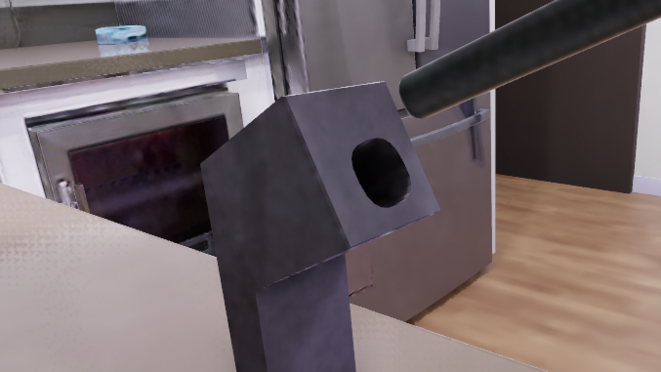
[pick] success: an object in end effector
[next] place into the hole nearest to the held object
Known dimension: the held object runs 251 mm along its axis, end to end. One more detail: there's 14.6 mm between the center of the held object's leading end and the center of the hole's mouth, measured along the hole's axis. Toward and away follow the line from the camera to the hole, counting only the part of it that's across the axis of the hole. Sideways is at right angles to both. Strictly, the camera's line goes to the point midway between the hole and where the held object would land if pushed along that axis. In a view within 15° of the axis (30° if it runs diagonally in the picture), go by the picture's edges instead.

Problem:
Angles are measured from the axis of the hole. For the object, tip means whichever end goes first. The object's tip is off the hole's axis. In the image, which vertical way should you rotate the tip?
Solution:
Down
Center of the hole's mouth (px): (382, 172)
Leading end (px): (411, 98)
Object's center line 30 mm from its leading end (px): (574, 23)
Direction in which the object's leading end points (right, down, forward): [-0.73, 0.20, 0.66]
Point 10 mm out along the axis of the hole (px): (419, 151)
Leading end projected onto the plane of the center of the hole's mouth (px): (358, 133)
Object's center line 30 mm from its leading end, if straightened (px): (562, 0)
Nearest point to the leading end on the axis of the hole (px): (437, 141)
